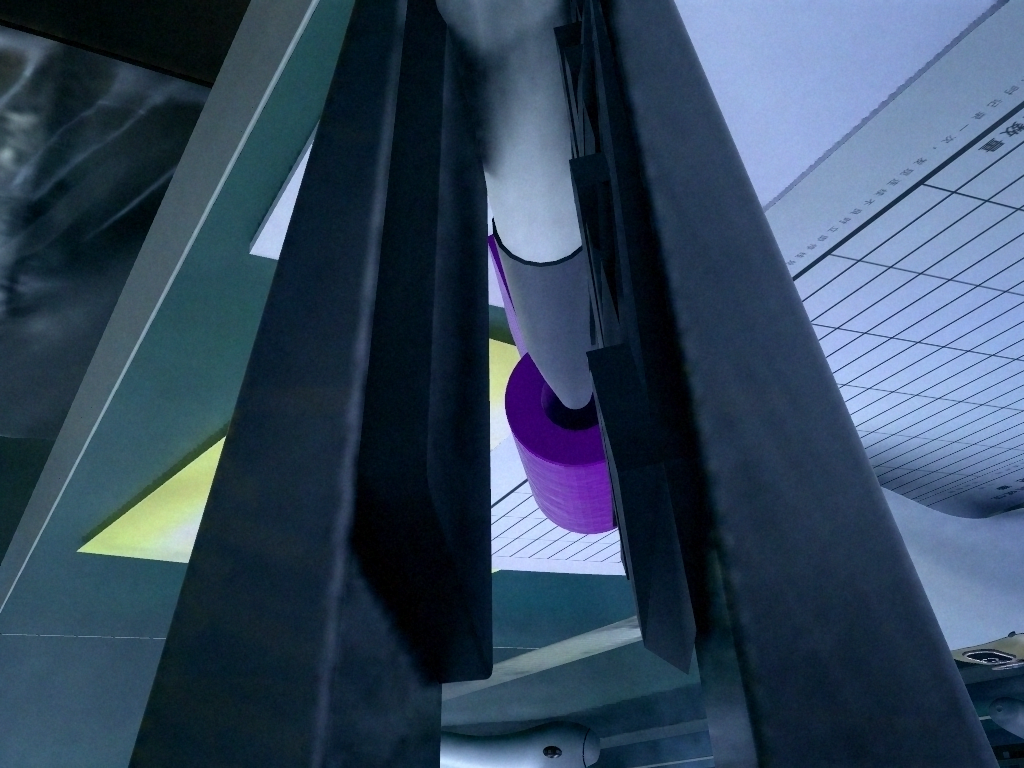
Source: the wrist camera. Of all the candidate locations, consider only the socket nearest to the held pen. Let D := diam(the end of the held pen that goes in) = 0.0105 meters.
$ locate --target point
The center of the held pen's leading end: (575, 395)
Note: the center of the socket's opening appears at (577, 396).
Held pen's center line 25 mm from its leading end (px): (562, 322)
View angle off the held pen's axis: 22 deg
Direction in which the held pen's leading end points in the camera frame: [0.13, 0.37, 0.92]
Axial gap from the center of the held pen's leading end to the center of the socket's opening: 14 mm
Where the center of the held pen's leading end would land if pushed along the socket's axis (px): (581, 429)
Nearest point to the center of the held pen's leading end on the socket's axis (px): (571, 360)
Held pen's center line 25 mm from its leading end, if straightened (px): (563, 317)

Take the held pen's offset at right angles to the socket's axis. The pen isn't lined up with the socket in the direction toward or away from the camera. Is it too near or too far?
Too near

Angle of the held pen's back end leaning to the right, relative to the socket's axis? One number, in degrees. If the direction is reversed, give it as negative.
0

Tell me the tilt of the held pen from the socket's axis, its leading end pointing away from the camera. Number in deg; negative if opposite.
2
